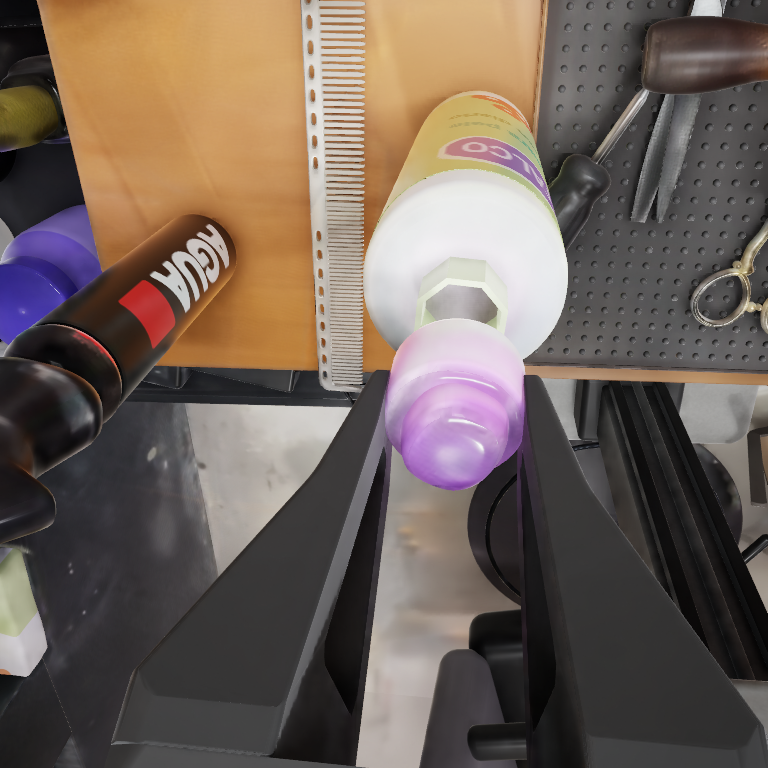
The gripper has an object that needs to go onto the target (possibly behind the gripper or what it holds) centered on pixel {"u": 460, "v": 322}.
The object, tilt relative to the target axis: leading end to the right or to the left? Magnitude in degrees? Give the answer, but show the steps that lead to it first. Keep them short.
Leading end at [458, 373]
20 mm back along its center line: [452, 434]
If it were straight, that would be at [454, 424]
The difference has a component of 0.8 px to the left
At about 5.42 px/mm, that's 0.8 / 5.42 = 0.1 mm
Its rear end leans asin(0.1 / 20) = 0° that way
Final answer: 0 degrees

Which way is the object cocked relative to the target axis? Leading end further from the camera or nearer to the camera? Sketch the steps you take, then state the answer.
If it were straight, the object would be seen about 29° from end-on
It's seen about 35° from end-on
Its rear end leans 35 - 29 = 6° further from the camera, so its leading end points nearer to the camera
Final answer: Nearer

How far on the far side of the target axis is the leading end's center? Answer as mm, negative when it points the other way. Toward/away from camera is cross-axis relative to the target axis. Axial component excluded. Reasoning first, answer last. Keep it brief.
Leading end at [458, 373], target at [460, 322]
Gap along the axis ≈ 19.6 mm
Pushed straight on, it lands at [461, 332]
Its miss has a component of 10.1 px further from the camera
Scale that way ≈ 3.92 px/mm
Offset = 10.1 / 3.92 = 2.6 mm
Final answer: +2.6
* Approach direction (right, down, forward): [0.13, -0.49, 0.86]
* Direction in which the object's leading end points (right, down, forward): [0.14, -0.58, 0.80]
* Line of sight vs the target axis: 25 degrees
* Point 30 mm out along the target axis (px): [454, 387]
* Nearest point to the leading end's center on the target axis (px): [457, 362]
